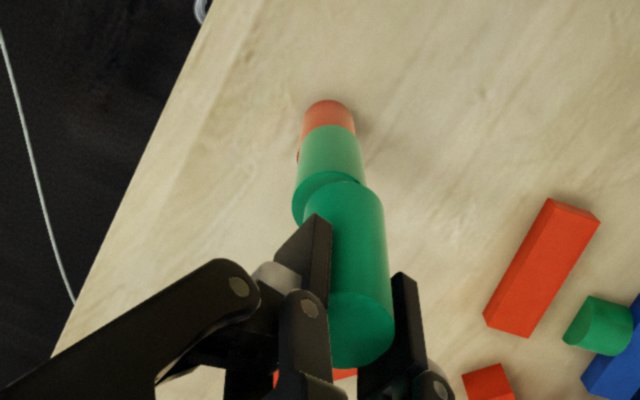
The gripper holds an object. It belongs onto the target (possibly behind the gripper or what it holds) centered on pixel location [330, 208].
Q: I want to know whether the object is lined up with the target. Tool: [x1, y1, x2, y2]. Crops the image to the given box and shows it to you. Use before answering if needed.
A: [190, 80, 480, 370]
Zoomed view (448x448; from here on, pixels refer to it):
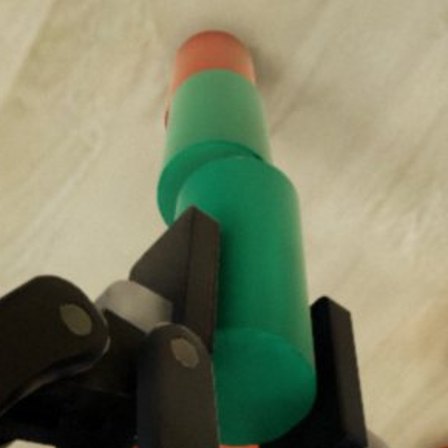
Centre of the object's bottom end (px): [238, 209]
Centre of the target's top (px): [217, 197]
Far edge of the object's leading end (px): [239, 258]
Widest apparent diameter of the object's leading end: 123 px
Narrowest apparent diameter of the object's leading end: 103 px
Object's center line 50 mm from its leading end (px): [235, 354]
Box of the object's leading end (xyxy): [176, 155, 300, 258]
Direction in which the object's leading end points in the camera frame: [0.05, -0.53, 0.85]
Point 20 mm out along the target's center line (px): [217, 236]
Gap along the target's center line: 3.9 mm
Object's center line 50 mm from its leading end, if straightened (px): [245, 328]
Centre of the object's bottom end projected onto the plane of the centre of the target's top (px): [238, 201]

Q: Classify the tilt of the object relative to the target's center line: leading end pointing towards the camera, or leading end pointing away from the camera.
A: Towards

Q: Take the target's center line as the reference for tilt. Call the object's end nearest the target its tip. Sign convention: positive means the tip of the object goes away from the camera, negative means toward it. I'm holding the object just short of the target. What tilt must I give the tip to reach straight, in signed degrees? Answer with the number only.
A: 7

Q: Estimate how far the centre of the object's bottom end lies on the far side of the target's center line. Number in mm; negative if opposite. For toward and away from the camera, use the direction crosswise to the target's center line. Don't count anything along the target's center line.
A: +1.2

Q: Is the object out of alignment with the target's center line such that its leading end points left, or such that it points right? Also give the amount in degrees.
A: Right, 2°
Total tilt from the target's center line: 7°
